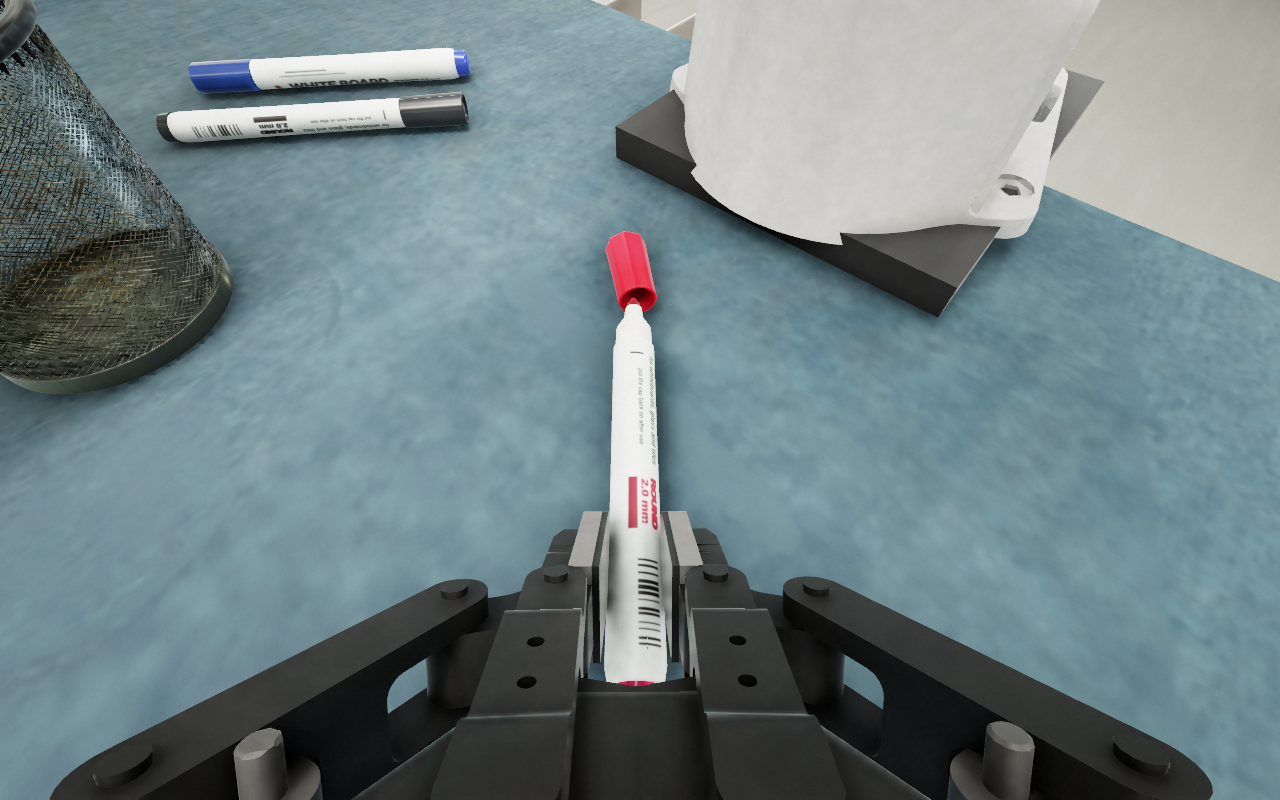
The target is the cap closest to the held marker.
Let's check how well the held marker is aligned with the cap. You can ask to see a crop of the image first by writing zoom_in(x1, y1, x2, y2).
zoom_in(580, 250, 680, 350)
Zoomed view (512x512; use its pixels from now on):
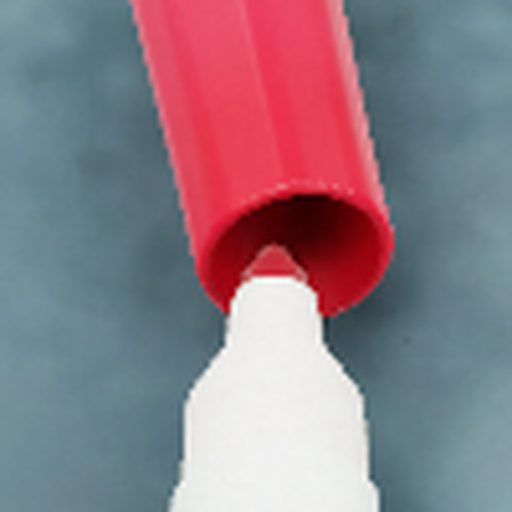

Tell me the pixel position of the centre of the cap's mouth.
(296, 258)

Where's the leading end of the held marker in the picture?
(274, 252)

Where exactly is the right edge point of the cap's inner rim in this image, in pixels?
(381, 238)

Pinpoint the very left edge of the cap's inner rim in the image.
(210, 278)

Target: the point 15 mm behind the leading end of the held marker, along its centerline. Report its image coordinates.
(274, 395)

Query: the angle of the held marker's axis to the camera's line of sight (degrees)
43

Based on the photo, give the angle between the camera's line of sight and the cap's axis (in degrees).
46

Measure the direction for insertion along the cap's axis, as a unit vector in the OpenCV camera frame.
[-0.17, -0.81, 0.56]

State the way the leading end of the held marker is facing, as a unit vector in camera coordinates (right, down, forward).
[-0.01, -0.80, 0.61]

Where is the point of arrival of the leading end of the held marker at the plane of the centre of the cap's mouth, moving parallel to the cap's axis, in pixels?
(271, 239)

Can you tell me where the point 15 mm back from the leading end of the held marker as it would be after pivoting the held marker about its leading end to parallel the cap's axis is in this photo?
(307, 400)

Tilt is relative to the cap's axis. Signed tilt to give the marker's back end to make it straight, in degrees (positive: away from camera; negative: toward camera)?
+4°

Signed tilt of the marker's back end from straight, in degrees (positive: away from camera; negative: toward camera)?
-4°

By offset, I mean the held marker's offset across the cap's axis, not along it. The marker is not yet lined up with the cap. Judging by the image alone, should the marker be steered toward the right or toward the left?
Toward the right

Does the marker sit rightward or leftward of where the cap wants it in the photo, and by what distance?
Leftward, 1.5 mm

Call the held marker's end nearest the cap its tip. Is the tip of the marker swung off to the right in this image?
Yes.

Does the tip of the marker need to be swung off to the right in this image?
No.

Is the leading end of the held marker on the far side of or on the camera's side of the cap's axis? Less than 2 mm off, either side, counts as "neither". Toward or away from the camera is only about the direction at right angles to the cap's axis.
camera's side
